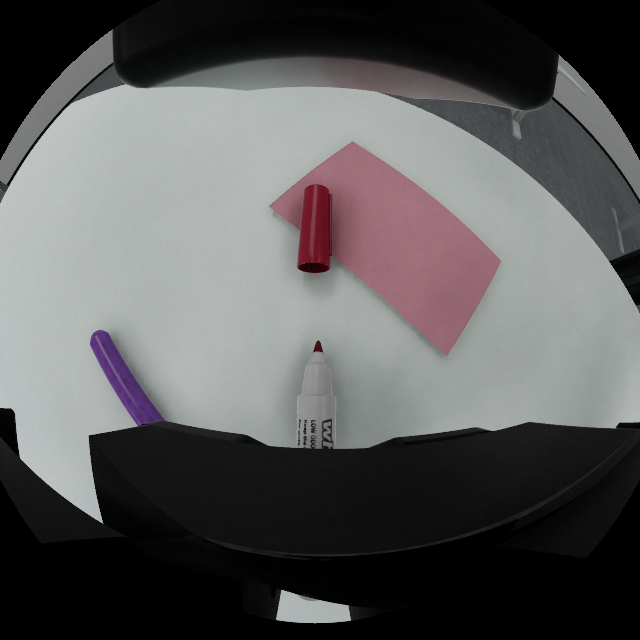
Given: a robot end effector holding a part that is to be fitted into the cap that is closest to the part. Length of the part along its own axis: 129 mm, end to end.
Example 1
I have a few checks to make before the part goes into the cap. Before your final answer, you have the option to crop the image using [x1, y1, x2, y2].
[220, 260, 390, 430]
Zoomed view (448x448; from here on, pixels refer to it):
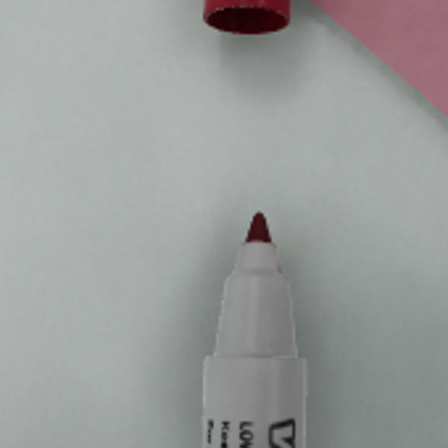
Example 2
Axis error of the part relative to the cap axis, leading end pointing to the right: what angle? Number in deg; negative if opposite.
0.2
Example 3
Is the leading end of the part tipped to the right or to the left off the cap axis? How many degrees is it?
0.2° right
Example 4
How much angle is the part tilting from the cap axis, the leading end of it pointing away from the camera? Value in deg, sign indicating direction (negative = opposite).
13.3
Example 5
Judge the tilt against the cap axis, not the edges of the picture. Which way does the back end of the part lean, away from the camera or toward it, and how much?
Toward the camera, 13.3 degrees.
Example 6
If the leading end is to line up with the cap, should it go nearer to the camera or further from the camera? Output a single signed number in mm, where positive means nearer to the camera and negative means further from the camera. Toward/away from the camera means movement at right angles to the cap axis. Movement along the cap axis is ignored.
2
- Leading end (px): (259, 210)
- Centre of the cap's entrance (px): (246, 21)
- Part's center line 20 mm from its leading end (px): (256, 328)
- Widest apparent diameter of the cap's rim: 78 px
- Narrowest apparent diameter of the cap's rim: 26 px
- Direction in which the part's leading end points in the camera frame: [0.02, -0.93, 0.36]
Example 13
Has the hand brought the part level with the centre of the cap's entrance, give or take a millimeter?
No
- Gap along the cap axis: 33 mm
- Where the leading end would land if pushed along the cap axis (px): (264, 25)
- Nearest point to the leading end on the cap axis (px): (240, 209)
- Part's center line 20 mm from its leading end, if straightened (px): (256, 327)
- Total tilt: 13.3°
